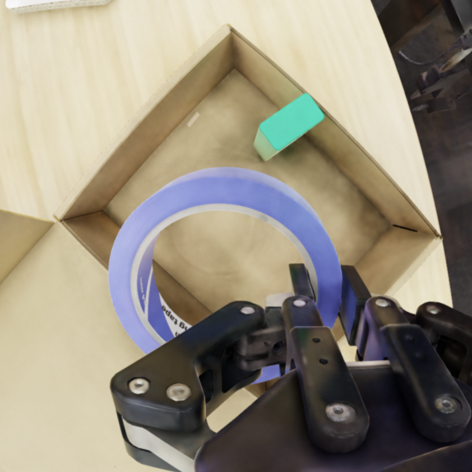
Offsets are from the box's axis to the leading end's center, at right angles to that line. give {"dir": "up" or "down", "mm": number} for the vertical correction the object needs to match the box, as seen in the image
{"dir": "up", "mm": 19.2}

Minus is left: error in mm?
-11.4 mm

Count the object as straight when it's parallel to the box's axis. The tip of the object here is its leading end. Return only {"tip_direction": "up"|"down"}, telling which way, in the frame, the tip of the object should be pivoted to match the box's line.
{"tip_direction": "down"}

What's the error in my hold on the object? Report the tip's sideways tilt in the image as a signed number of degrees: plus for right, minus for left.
3°
